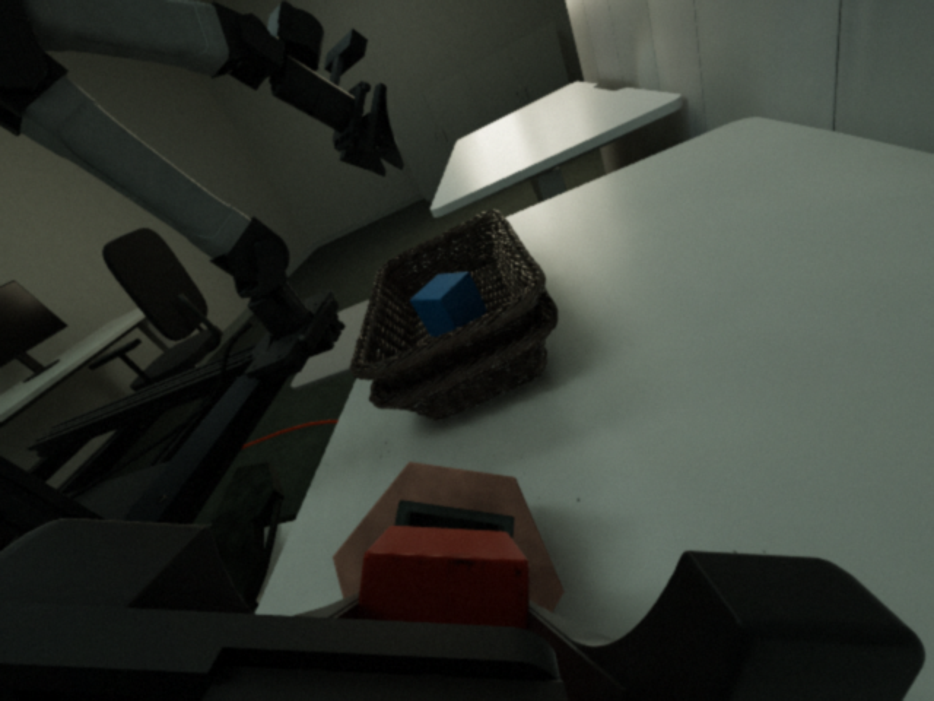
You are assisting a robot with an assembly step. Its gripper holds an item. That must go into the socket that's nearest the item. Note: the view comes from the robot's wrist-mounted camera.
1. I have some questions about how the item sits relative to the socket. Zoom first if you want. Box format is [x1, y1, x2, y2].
[260, 401, 560, 701]
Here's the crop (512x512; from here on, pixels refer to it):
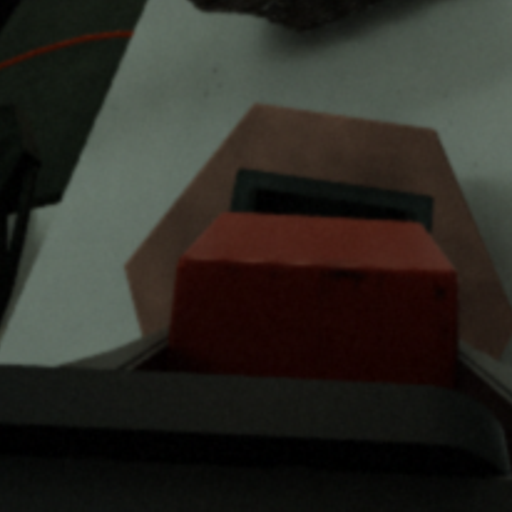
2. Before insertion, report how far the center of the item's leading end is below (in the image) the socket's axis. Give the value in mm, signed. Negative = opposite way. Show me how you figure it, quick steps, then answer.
Leading end at (314, 331), socket at (320, 295)
Gap along the axis ≈ 35.5 mm
Pushed straight in, it lands at (316, 304)
Its miss has a component of 9.4 px down in the image
Scale that way ≈ 4.0 px/mm
Offset = 9.4 / 4.0 = 2.4 mm
=> 2.4
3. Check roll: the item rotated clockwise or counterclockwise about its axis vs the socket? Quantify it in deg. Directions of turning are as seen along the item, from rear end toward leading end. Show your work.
Across its leading end, its midline runs from (209, 326) to (419, 337)
Matched to the socket, that would run from (210, 316) to (419, 347)
So it's rolled about 5° counterclockwise
=> counterclockwise, 5°
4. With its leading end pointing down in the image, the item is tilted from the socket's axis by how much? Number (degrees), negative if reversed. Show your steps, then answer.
Leading end at (314, 331)
20 mm back along its center line: (312, 364)
If it were straight, that would be at (313, 352)
The difference has a component of 11.5 px down in the image
At about 5.64 px/mm, that's 11.5 / 5.64 = 2.0 mm
Its rear end leans asin(2.0 / 20) = 6° that way, so its leading end points up in the image
=> -6
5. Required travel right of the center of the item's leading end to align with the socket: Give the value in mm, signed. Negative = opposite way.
1.0
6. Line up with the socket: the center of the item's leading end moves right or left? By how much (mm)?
right, 1.0 mm
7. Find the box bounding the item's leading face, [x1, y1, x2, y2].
[196, 210, 422, 462]
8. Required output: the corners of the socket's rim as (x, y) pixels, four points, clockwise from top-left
(250, 187), (416, 211), (397, 415), (214, 387)
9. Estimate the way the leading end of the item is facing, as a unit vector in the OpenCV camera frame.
[-0.03, 0.26, 0.96]
